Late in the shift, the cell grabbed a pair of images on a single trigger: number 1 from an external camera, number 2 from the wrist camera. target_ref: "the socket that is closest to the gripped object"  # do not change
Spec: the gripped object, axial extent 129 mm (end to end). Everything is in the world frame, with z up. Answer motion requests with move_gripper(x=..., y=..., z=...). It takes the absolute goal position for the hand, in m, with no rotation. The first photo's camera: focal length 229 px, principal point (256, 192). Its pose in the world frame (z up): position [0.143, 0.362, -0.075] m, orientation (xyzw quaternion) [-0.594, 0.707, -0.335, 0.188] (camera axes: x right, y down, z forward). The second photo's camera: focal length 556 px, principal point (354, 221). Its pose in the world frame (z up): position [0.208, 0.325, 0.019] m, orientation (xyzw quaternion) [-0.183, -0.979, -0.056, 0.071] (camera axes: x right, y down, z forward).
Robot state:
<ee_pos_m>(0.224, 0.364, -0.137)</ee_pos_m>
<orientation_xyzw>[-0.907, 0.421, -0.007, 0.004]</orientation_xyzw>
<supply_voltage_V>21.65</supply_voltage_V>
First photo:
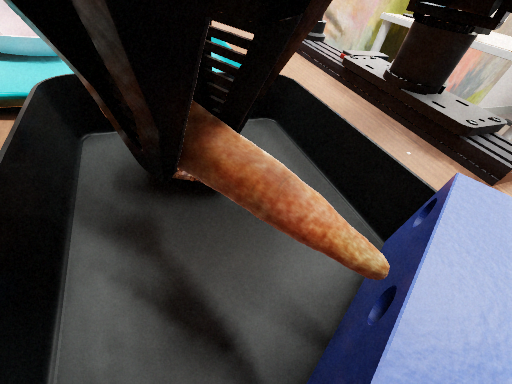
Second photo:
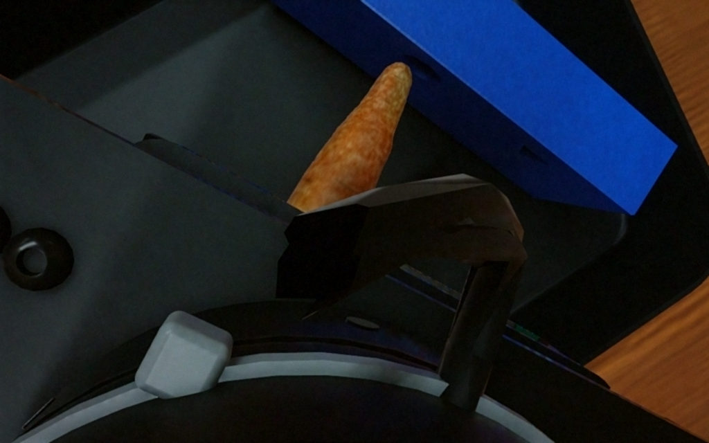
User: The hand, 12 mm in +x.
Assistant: move_gripper(x=0.236, y=0.364, z=-0.137)

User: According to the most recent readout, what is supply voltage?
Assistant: 21.65 V

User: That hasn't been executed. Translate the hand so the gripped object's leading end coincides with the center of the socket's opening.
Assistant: move_gripper(x=0.218, y=0.366, z=-0.143)
